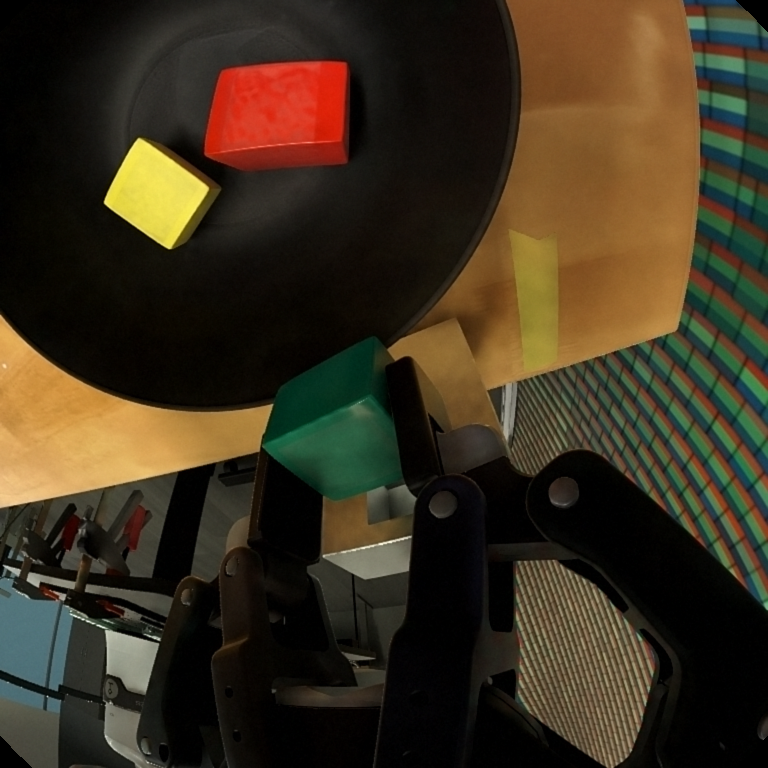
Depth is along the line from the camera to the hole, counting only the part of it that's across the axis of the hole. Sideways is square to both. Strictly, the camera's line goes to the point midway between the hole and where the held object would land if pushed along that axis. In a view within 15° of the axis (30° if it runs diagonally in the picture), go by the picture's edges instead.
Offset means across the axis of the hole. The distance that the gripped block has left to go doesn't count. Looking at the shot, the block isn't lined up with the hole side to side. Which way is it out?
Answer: Left
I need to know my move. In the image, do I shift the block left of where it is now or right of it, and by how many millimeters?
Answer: Right of it, 3 mm
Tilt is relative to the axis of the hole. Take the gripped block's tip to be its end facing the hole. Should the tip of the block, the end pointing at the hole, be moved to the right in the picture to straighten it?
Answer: No
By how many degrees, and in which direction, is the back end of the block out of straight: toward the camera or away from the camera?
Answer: 6°, away from the camera
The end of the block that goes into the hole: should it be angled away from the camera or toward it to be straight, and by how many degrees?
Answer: Away from the camera, 6°
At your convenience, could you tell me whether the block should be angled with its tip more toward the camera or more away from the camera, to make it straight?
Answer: Away
